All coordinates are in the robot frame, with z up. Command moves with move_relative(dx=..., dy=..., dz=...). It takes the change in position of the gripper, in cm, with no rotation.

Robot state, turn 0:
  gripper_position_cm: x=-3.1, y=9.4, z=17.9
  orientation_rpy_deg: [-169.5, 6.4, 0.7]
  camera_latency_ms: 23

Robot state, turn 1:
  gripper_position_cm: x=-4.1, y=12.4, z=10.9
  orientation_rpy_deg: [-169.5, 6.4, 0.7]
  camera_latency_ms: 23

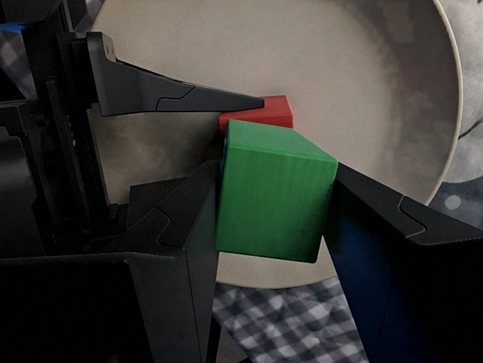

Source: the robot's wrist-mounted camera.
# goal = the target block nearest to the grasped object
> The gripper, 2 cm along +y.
move_relative(dx=0.0, dy=2.0, dz=0.0)
